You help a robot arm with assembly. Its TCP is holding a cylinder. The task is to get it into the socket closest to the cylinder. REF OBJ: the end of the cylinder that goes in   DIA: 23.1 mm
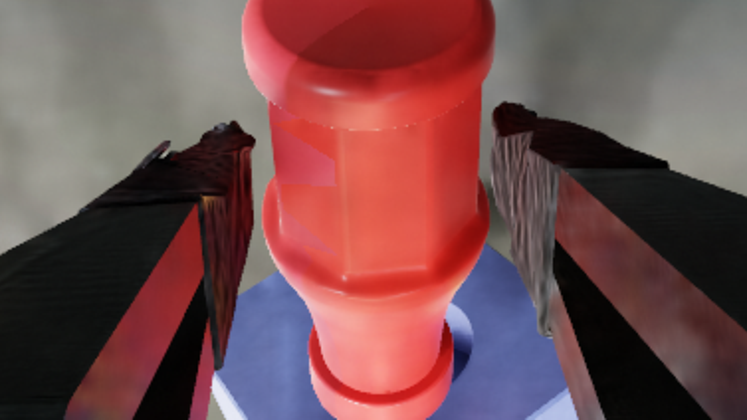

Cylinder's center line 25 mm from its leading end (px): (378, 271)

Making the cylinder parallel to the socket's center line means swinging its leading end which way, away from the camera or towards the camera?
Towards
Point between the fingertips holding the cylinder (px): (372, 138)

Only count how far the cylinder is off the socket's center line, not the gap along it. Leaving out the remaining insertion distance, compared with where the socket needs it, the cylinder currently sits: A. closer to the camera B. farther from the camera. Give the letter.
A

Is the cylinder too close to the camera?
Yes.
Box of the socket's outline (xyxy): [326, 295, 473, 412]
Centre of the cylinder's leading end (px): (381, 372)
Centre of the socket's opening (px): (399, 350)
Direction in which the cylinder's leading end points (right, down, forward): [0.03, 0.81, 0.59]
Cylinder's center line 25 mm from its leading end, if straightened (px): (336, 257)
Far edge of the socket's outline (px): (380, 303)

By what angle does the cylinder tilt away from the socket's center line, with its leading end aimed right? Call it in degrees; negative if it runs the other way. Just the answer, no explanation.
-12
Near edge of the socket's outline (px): (420, 404)
